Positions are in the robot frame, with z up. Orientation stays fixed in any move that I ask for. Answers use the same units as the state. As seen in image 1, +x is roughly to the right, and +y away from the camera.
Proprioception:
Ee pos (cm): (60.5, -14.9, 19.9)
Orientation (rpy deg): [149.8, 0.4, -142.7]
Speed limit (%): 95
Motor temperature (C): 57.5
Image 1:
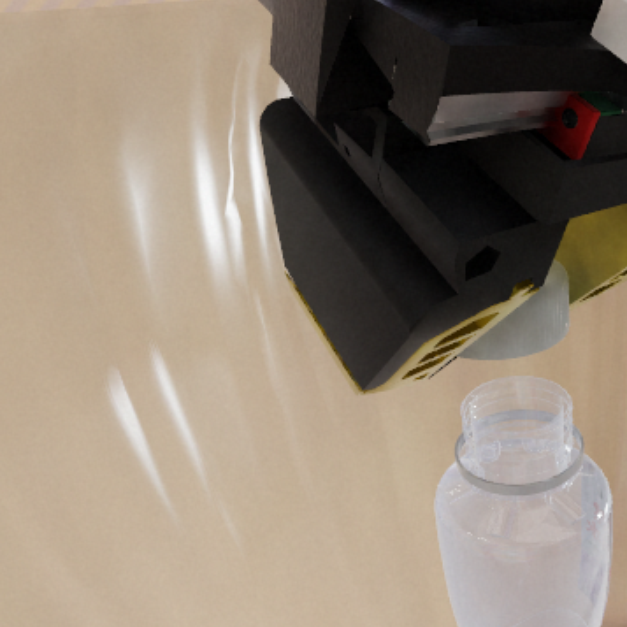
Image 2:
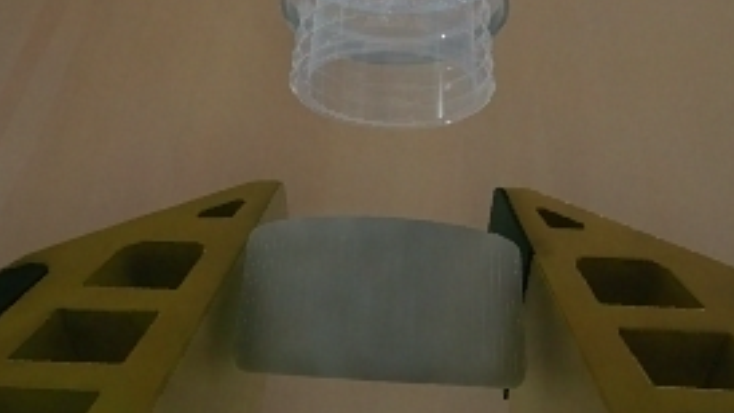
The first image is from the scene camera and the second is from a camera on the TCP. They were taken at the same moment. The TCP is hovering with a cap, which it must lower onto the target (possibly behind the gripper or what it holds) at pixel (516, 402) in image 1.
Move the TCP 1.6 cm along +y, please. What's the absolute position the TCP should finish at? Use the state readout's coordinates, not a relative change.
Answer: (60.5, -13.3, 19.9)
